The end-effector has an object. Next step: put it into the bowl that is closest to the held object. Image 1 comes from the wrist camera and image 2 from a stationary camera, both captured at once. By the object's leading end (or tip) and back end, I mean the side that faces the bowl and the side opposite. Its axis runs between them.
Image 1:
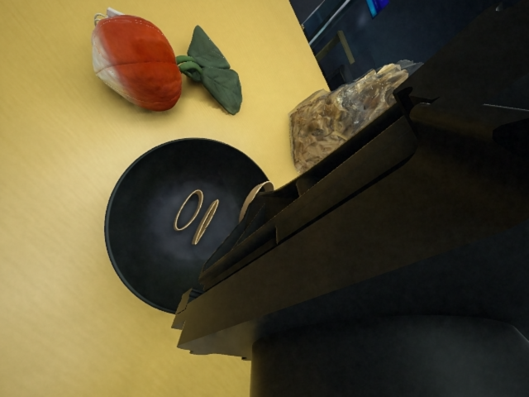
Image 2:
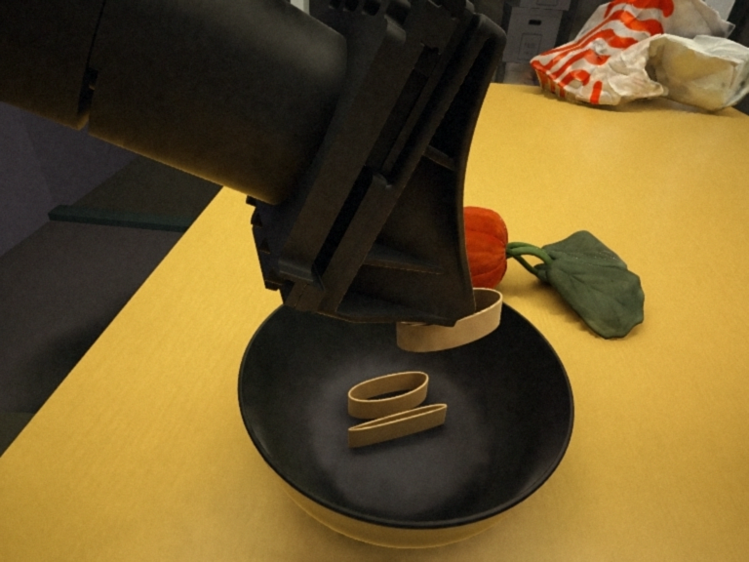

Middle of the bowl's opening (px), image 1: (222, 216)
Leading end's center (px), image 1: (253, 207)
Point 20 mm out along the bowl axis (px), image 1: (231, 214)
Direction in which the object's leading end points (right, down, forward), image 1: [-0.55, 0.15, 0.82]
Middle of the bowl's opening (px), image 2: (405, 362)
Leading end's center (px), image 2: (449, 332)
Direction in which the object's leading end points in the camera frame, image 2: [0.05, 0.83, 0.56]
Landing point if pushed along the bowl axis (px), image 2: (440, 376)
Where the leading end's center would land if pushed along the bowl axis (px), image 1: (238, 211)
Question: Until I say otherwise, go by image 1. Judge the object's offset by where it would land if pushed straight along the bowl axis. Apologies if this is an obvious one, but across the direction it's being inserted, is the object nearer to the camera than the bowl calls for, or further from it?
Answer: further
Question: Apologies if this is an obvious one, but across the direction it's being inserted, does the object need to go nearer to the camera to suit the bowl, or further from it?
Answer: nearer
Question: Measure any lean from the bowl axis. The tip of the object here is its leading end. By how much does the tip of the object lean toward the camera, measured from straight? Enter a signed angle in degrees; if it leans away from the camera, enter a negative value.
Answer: -6°
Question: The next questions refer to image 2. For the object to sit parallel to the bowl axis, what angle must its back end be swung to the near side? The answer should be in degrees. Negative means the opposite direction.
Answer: 1
